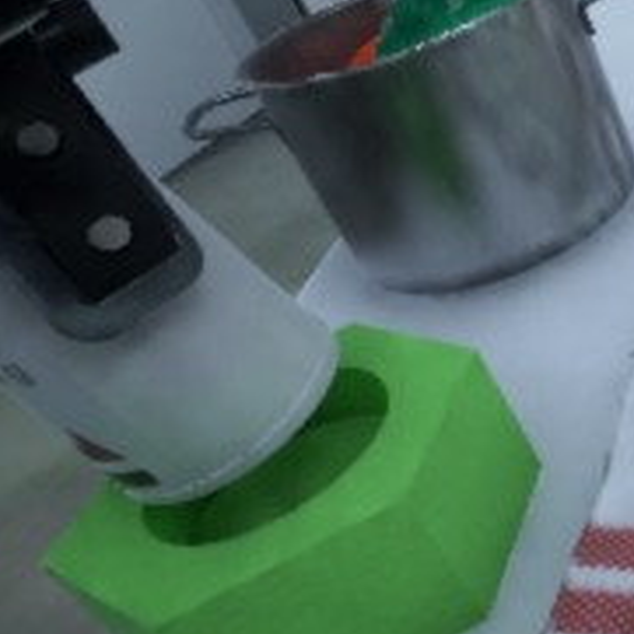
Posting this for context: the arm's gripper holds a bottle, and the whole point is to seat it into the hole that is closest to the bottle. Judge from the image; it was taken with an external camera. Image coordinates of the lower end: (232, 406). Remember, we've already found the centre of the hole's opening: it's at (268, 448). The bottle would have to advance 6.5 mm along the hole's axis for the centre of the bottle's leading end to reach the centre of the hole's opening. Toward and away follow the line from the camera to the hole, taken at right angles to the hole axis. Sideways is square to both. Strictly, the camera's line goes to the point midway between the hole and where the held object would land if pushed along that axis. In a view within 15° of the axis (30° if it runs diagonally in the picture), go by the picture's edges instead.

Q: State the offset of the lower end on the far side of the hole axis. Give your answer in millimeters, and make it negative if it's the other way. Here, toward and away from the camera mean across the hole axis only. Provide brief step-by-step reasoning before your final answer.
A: Lower end at (232, 406), hole at (268, 448)
Gap along the axis ≈ 6.5 mm
Pushed straight in, it lands at (252, 431)
Its miss has a component of 22.3 px away from the camera
Scale that way ≈ 2.46 px/mm
Offset = 22.3 / 2.46 = 9.1 mm
So: 9.1

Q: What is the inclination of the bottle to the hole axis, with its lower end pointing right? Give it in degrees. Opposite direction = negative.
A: 8

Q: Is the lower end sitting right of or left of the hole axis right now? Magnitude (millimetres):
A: Left, 0.4 mm
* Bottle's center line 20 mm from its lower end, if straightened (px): (165, 320)
